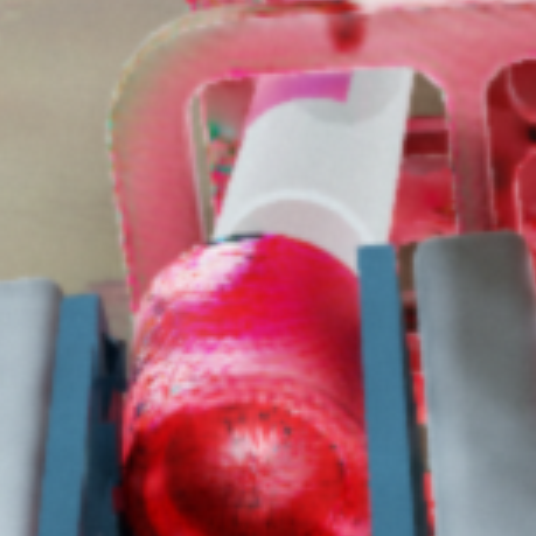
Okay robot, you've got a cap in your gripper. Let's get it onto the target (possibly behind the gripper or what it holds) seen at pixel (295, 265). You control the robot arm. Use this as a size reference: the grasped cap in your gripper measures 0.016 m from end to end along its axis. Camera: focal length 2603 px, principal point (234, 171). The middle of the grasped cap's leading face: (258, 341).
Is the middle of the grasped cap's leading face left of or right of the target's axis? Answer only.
Left
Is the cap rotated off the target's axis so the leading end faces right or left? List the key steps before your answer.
Leading end at (258, 341)
10 mm back along its center line: (254, 431)
If it were straight, that would be at (236, 429)
The difference has a component of 17.9 px right
At about 18.43 px/mm, that's 17.9 / 18.43 = 1.0 mm
Its tail end leans asin(1.0 / 10) = 6° that way, so its leading end points left
Answer: Left
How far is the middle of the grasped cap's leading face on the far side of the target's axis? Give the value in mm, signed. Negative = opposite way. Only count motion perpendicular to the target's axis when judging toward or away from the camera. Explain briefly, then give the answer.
Leading end at (258, 341), target at (295, 265)
Gap along the axis ≈ 18.3 mm
Pushed straight on, it lands at (293, 205)
Its miss has a component of 57.4 px closer to the camera
Scale that way ≈ 13.85 px/mm
Offset = 57.4 / 13.85 = 4.1 mm
Answer: -4.1
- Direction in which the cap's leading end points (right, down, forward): [0.03, -0.43, 0.90]
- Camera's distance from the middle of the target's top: 16.9 cm
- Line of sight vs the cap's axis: 29°
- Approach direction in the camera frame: [0.13, -0.42, 0.90]
